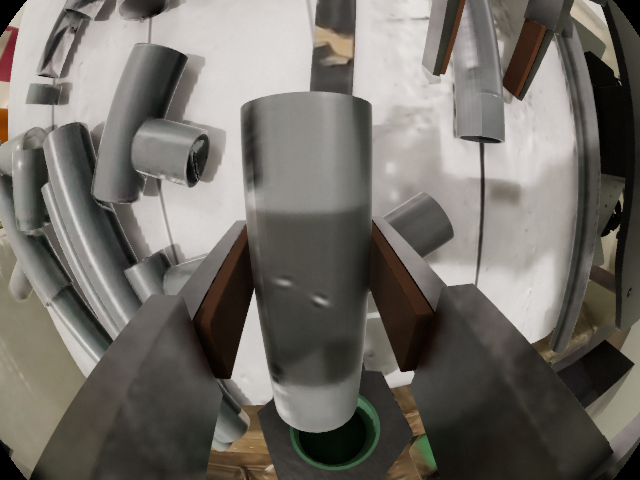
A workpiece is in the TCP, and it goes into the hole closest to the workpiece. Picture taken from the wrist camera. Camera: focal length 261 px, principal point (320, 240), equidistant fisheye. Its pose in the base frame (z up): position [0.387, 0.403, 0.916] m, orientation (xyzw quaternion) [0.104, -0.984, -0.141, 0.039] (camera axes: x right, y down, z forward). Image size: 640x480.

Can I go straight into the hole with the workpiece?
Not yet. Tilt the workpiece's back end 25 deg down in the image, pivoting on its leading end. Shift the workpiece 8 mm right and 11 mm down in the image. Then push it straight in.

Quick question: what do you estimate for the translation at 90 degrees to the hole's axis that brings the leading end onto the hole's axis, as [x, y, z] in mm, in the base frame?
[-8.3, 3.3, 10.7]

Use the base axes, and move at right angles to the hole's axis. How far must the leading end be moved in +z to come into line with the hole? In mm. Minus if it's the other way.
11

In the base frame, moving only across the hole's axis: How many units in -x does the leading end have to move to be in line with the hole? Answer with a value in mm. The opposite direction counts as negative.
8

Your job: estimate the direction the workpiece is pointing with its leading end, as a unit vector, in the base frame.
[-0.23, 0.97, -0.03]

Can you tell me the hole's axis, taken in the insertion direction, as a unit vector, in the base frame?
[-0.22, 0.87, -0.44]

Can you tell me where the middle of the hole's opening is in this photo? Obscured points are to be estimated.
(335, 428)

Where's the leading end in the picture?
(316, 399)

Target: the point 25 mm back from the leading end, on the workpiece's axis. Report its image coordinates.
(314, 357)

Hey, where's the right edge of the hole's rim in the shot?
(376, 426)

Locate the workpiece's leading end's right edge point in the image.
(357, 398)

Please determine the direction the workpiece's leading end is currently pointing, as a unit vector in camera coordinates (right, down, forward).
[0.02, 0.95, 0.31]

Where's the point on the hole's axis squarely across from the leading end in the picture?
(336, 426)

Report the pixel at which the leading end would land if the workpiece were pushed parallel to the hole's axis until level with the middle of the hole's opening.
(316, 404)

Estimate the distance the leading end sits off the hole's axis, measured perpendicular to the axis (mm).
14
